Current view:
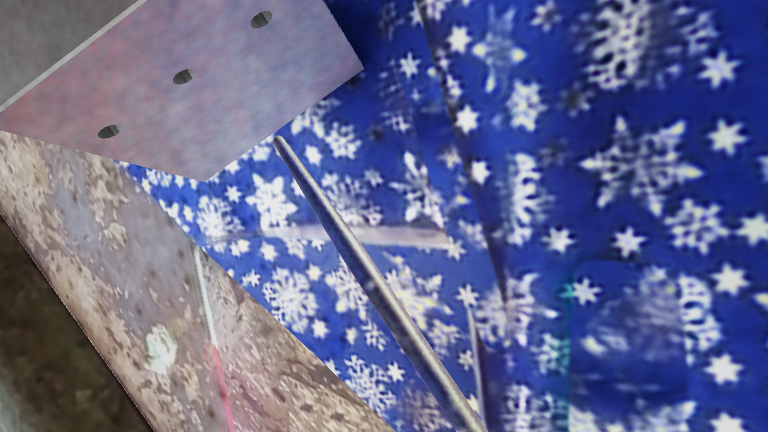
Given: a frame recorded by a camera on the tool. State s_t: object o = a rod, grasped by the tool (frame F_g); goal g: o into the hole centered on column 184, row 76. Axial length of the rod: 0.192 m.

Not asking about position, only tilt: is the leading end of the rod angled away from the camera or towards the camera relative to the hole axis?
away
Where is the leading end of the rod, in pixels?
(275, 135)
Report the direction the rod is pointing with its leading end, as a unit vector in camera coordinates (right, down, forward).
[-0.55, -0.80, 0.25]
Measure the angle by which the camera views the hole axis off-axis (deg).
60°
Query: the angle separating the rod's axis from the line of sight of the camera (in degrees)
63°
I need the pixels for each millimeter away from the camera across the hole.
2.5
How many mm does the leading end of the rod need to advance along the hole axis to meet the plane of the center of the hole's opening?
22.3 mm
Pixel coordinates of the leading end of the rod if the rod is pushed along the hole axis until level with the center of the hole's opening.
(223, 54)
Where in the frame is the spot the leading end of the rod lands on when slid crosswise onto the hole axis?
(235, 159)
